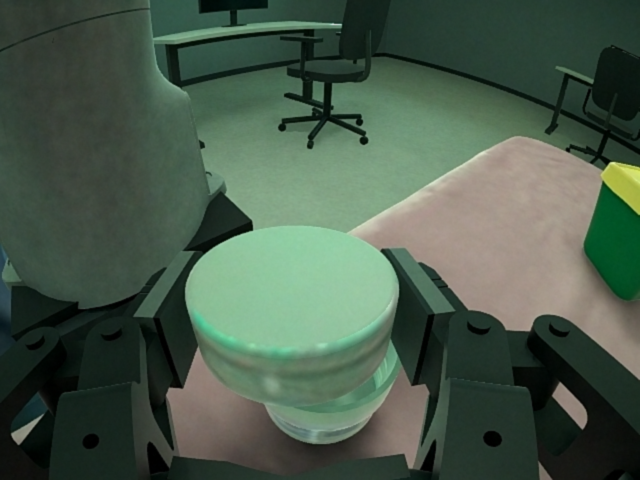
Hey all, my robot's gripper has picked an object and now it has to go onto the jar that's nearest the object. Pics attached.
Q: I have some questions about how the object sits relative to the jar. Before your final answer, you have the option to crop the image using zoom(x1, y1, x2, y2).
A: zoom(170, 90, 560, 480)
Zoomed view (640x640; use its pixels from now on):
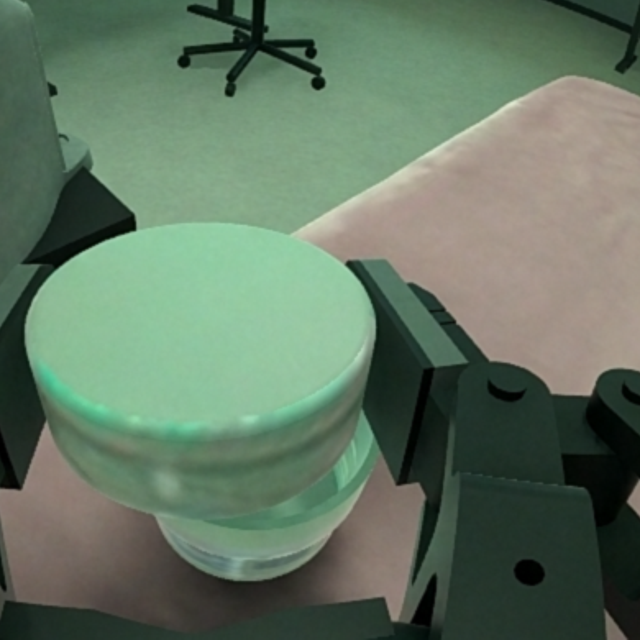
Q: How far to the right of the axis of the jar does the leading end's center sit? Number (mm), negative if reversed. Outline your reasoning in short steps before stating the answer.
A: Leading end at (202, 389), jar at (253, 405)
Gap along the axis ≈ 7.6 mm
Pushed straight on, it lands at (204, 412)
Its miss has a component of 49.7 px to the left
Scale that way ≈ 5.28 px/mm
Offset = 49.7 / 5.28 = 9.4 mm
=> -9.4
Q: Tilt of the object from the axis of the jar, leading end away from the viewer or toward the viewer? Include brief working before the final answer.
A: Leading end at (202, 389)
20 mm back along its center line: (198, 296)
If it were straight, that would be at (199, 313)
The difference has a component of 18.6 px away from the viewer
At about 4.71 px/mm, that's 18.6 / 4.71 = 3.9 mm
Its tail end leans asin(3.9 / 20) = 11° that way, so its leading end points toward the viewer
=> Toward
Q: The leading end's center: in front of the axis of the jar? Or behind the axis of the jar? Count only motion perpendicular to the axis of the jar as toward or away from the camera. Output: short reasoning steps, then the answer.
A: Leading end at (202, 389), jar at (253, 405)
Gap along the axis ≈ 7.6 mm
Pushed straight on, it lands at (204, 412)
Its miss has a component of 8.0 px toward the viewer
Scale that way ≈ 4.37 px/mm
Offset = 8.0 / 4.37 = 1.8 mm
=> In front
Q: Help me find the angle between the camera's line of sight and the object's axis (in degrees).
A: 46
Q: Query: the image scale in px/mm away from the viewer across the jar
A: 4.3
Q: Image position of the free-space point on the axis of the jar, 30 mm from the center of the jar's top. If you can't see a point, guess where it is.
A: (262, 295)
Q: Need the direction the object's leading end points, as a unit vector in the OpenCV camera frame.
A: [-0.02, 0.88, 0.48]
